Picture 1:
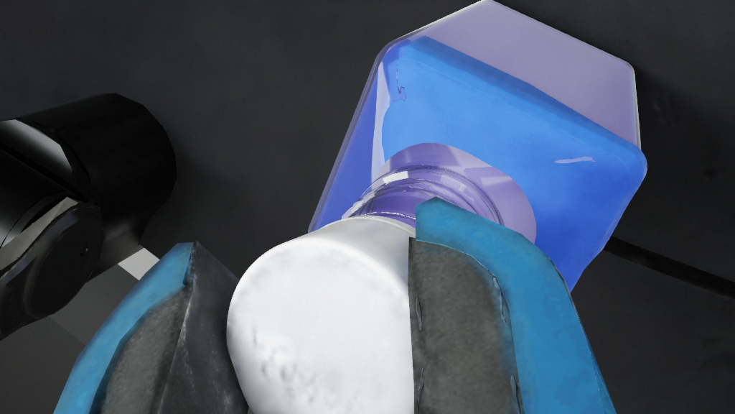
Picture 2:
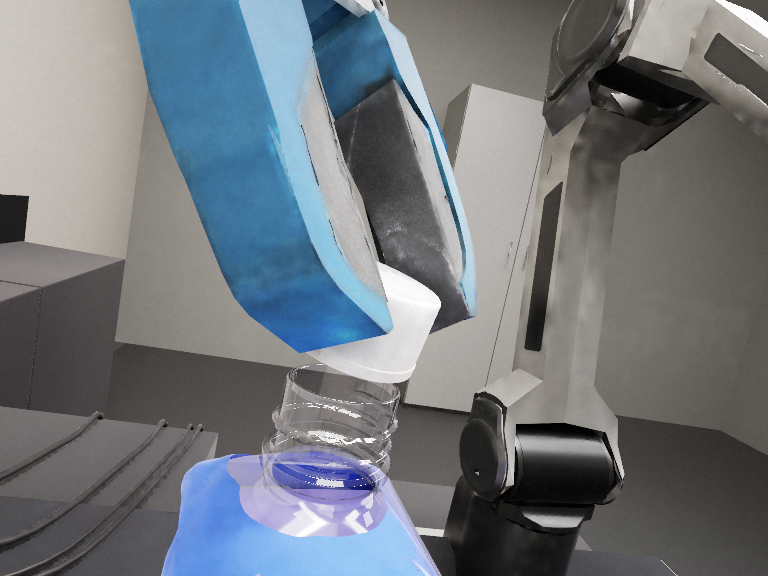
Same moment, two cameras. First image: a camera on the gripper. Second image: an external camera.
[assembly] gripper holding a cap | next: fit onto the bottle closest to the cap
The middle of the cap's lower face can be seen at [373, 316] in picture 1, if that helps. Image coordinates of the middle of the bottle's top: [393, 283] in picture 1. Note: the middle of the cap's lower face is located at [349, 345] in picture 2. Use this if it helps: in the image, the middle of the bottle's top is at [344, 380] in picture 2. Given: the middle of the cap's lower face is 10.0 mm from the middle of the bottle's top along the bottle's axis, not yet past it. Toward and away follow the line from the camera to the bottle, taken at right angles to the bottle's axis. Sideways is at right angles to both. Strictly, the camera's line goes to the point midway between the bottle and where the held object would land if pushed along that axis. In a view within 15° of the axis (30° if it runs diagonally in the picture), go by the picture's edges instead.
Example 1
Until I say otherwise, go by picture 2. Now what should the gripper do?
Tilt the cap's tail end 12 degrees to the left and 6 degrees away from the viewer, pivoting on its leading end. Move the cap 2.7 mm toward the viewer. Then push it straight on.
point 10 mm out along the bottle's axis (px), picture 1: [378, 305]
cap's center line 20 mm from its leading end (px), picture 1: [327, 346]
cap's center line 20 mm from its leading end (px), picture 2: [375, 284]
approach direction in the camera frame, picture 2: [-0.19, 0.97, 0.12]
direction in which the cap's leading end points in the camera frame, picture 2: [-0.40, 0.89, 0.21]
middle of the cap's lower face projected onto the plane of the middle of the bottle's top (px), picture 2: [342, 377]
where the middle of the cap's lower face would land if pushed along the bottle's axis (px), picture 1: [388, 293]
